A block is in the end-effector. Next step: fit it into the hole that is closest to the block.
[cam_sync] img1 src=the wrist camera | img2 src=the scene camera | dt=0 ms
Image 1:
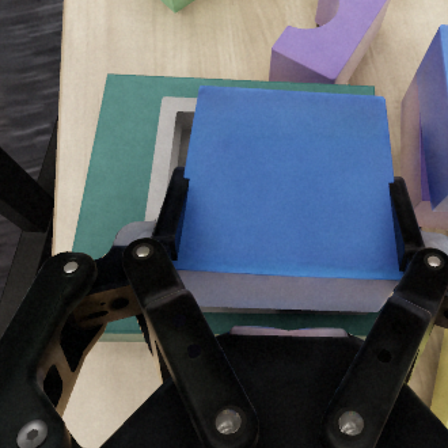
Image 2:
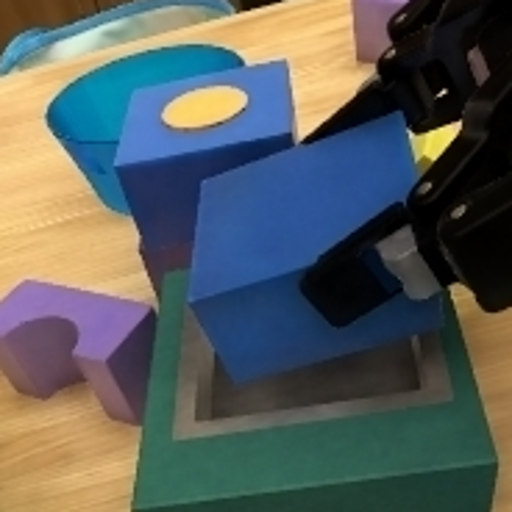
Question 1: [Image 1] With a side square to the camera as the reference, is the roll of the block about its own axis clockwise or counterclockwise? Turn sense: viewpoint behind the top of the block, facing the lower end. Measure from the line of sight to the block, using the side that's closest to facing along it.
Counterclockwise

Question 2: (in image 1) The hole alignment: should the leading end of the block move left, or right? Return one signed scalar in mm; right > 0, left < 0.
-12

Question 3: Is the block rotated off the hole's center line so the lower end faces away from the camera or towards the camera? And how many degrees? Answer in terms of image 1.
Towards, 10°

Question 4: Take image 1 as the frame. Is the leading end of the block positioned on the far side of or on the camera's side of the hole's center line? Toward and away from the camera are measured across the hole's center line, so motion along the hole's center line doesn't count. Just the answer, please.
Camera's side

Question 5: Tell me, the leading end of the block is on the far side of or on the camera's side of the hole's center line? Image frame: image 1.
Camera's side
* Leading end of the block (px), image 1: (285, 218)
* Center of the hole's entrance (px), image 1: (259, 196)
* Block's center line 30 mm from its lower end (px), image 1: (289, 180)
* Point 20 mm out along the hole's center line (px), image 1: (259, 179)
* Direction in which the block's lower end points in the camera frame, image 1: [-0.08, 0.57, 0.82]
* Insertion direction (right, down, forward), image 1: [-0.08, 0.43, 0.90]
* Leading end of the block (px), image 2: (330, 292)
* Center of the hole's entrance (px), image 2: (304, 331)
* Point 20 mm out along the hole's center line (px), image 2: (295, 284)
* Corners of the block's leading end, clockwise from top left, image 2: (240, 264), (417, 206), (446, 329), (233, 387)
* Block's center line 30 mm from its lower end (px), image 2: (305, 219)
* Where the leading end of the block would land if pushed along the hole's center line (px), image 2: (332, 307)
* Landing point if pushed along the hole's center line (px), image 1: (285, 222)
